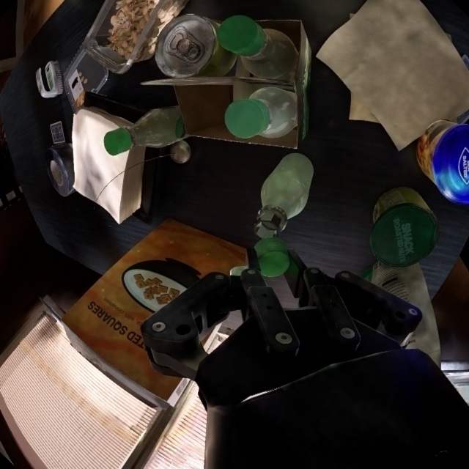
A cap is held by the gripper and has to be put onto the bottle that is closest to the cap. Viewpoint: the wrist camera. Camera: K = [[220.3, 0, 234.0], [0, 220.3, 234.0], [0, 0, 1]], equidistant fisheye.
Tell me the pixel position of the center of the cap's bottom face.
[269, 249]
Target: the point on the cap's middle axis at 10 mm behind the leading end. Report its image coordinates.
[271, 257]
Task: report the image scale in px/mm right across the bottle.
1.3
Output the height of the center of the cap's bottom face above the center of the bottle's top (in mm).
5.3
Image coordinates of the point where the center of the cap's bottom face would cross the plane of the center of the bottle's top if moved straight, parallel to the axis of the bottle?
[271, 245]
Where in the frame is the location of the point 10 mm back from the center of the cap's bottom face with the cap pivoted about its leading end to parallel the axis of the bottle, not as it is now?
[265, 257]
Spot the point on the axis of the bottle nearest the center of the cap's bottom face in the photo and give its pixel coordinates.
[264, 234]
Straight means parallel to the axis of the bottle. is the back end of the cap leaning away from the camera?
no
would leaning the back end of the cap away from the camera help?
yes
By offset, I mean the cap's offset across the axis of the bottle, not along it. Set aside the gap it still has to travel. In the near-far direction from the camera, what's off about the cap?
It's too far from the camera.
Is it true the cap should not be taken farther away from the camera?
Yes
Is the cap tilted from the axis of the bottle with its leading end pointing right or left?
Left
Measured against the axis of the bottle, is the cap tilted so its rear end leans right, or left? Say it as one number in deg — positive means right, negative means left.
21.8
